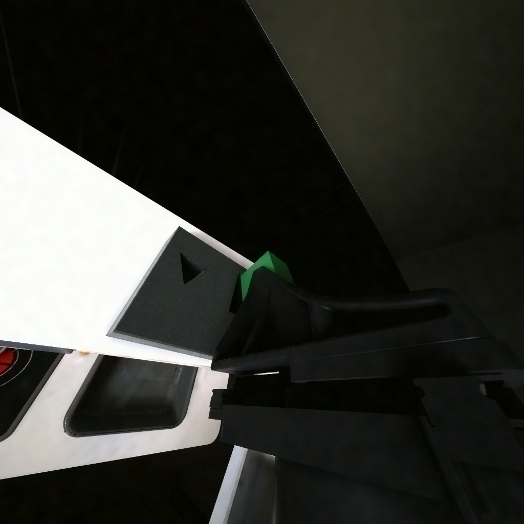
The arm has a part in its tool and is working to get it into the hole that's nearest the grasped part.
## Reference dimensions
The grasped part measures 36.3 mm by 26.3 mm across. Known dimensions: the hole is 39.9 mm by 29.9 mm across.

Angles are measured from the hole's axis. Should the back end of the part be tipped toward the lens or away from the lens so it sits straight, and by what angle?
Toward the lens, 13°

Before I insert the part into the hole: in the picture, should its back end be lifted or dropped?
Dropped
